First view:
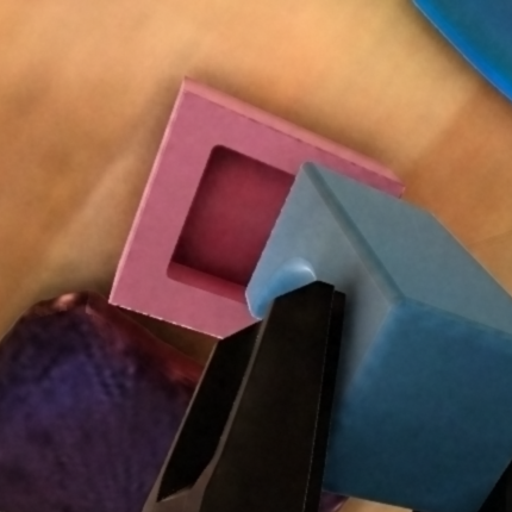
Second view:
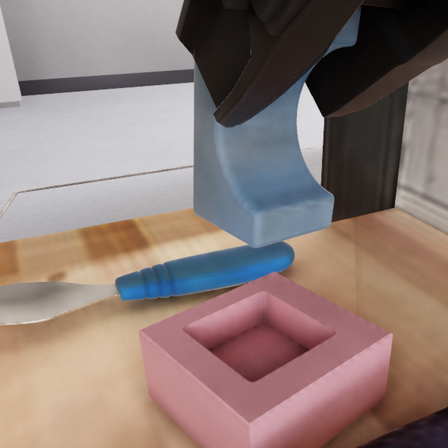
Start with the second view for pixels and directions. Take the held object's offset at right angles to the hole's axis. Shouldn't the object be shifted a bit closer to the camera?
Yes
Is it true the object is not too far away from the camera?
No
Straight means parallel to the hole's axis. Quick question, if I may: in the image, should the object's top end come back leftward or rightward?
It should come back 5° leftward.
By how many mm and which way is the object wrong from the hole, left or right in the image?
1.7 mm right
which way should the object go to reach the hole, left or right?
left
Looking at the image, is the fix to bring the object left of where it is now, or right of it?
The fix is to bring it left.
